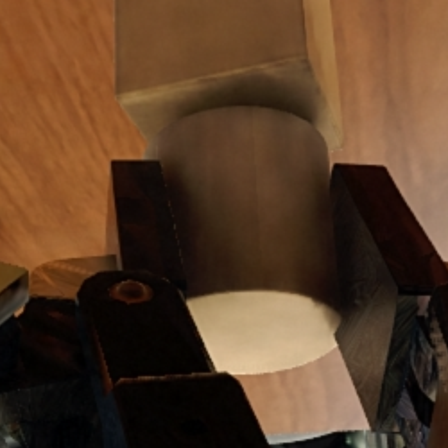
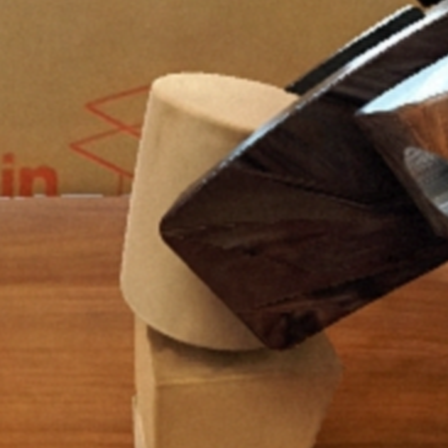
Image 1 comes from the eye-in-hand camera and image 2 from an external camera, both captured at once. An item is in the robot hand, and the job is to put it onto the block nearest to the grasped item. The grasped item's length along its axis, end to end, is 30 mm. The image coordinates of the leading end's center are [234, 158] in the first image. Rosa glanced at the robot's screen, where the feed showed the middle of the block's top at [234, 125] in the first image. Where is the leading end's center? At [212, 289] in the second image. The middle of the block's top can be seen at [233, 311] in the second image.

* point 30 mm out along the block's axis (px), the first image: [245, 309]
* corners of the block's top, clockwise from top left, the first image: [111, 98], [308, 57], [347, 150], [172, 181]
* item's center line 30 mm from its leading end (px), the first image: [245, 335]
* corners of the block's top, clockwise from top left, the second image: [134, 265], [290, 262], [348, 368], [152, 384]
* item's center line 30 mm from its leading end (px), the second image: [267, 104]
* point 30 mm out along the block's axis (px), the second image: [268, 131]
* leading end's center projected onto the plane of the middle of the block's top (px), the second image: [209, 308]
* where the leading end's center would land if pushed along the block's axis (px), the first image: [233, 137]

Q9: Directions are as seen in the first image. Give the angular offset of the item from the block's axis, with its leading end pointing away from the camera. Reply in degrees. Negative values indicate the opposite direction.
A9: 6

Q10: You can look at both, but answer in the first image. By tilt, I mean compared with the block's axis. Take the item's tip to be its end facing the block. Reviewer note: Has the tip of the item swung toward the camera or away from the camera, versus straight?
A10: The tip has swung 6° away from the camera.

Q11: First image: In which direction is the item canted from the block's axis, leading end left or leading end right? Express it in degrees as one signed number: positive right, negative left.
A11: 0

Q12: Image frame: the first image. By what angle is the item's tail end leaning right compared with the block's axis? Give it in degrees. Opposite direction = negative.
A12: 0

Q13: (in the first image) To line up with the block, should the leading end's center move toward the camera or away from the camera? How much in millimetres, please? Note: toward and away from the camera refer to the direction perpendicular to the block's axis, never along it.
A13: toward, 3.8 mm

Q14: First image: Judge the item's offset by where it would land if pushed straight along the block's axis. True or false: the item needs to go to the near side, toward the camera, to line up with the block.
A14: True

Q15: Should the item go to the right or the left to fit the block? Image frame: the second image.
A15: It should go to the right.

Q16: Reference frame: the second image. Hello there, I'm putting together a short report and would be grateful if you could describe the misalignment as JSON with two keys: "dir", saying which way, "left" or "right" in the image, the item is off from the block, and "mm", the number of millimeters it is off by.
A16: {"dir": "left", "mm": 3.8}
